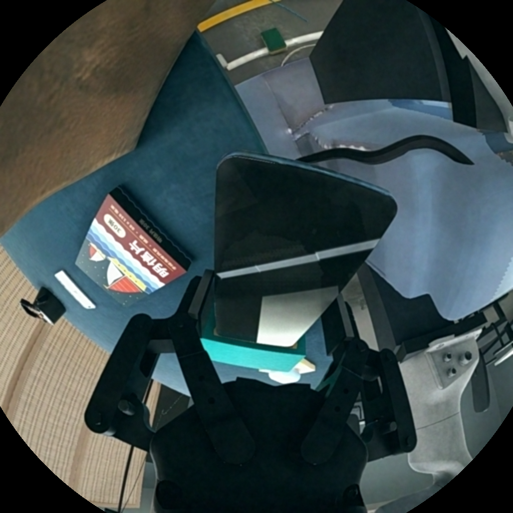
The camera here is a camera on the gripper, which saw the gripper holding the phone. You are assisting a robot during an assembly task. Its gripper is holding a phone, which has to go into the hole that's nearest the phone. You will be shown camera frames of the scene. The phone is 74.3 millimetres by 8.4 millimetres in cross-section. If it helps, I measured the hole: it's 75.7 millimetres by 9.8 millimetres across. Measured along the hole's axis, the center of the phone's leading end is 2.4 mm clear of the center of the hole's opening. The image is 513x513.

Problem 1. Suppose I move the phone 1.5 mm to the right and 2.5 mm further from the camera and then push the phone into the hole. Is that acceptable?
Not yet. Swing the phone's back end 6.6° further from the camera, pivoting on its leading end. Then make that move, and guide it straight in.
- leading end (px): [254, 338]
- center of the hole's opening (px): [256, 338]
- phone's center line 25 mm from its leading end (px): [258, 329]
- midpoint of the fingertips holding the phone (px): [273, 290]
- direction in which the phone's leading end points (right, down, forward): [-0.15, 0.67, 0.73]
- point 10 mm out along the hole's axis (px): [258, 333]
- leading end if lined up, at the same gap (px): [256, 337]
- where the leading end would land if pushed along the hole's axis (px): [253, 339]
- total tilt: 6.7°
